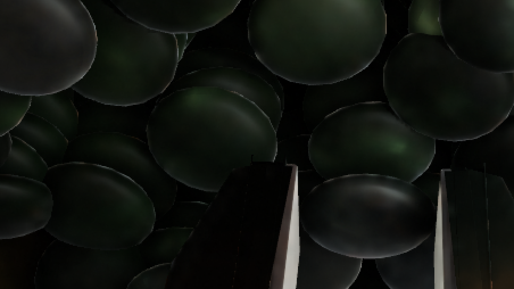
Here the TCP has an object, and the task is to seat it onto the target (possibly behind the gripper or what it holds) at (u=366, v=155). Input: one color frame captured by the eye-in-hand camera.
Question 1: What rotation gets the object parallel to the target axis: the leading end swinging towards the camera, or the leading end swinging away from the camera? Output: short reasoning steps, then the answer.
If it were straight, the object would be seen about 42° from end-on
It's seen about 59° from end-on
Its rear end leans 59 - 42 = 17° away from the camera, so its leading end points towards the camera
Answer: away

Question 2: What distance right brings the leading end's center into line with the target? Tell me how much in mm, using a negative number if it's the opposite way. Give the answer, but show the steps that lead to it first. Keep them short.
Leading end at (368, 206), target at (366, 155)
Gap along the axis ≈ 9.8 mm
Pushed straight on, it lands at (370, 165)
Its miss has a component of 3.6 px right
Scale that way ≈ 6.23 px/mm
Offset = 3.6 / 6.23 = 0.6 mm
Answer: -0.6

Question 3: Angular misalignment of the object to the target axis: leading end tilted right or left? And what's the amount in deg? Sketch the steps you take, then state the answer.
Leading end at (368, 206)
10 mm back along its center line: (366, 262)
If it were straight, that would be at (367, 250)
The difference has a component of 0.8 px left
At about 6.7 px/mm, that's 0.8 / 6.7 = 0.1 mm
Its rear end leans asin(0.1 / 10) = 1° that way, so its leading end points right
Answer: 1° right

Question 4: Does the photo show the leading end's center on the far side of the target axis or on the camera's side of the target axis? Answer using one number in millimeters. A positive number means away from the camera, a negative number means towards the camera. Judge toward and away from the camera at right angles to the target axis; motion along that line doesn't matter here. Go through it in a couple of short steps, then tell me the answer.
Leading end at (368, 206), target at (366, 155)
Gap along the axis ≈ 9.8 mm
Pushed straight on, it lands at (370, 165)
Its miss has a component of 9.4 px away from the camera
Scale that way ≈ 4.75 px/mm
Offset = 9.4 / 4.75 = 2.0 mm
Answer: +2.0
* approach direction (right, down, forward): [-0.06, -0.64, 0.76]
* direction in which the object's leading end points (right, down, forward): [-0.02, -0.84, 0.54]
